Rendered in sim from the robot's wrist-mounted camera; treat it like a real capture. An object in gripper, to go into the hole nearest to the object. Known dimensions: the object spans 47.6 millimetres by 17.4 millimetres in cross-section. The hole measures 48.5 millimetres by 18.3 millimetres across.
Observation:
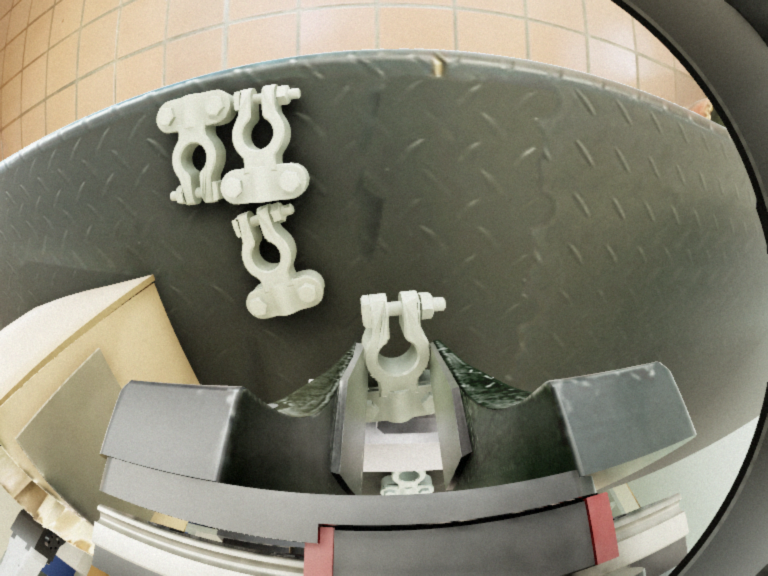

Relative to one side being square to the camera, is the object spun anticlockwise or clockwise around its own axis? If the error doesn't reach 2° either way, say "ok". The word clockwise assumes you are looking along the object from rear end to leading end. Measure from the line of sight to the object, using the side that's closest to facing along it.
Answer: anticlockwise

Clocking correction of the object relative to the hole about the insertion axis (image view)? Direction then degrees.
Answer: CW 6 deg

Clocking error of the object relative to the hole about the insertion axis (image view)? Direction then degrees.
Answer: CCW 6 deg

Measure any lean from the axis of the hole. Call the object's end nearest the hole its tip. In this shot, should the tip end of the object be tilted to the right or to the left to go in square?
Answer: It should be tilted to the left.

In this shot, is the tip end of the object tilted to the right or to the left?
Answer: It's tilted to the right.

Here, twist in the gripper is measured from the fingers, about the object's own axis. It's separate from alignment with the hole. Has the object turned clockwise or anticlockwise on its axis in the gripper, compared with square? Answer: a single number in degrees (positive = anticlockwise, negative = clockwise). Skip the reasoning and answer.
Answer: 7

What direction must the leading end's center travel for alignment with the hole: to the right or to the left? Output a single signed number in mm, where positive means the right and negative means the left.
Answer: 13.4

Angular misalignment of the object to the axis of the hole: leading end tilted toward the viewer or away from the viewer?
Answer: toward

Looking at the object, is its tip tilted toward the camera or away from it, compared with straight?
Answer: toward

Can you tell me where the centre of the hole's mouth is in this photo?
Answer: (424, 417)

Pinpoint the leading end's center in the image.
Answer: (398, 412)

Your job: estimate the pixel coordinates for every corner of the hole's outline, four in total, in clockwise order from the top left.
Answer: (376, 402), (468, 399), (474, 429), (376, 433)

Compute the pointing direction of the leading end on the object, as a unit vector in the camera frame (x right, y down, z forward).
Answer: [0.05, 0.94, 0.34]

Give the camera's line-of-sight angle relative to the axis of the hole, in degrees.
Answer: 31°

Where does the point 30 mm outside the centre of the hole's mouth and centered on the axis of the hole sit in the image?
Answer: (433, 382)

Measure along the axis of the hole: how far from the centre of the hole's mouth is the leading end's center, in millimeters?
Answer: 4.7 mm

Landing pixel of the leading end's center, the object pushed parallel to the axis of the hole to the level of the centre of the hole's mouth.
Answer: (397, 416)

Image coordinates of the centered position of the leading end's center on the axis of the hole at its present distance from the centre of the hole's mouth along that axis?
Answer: (426, 412)
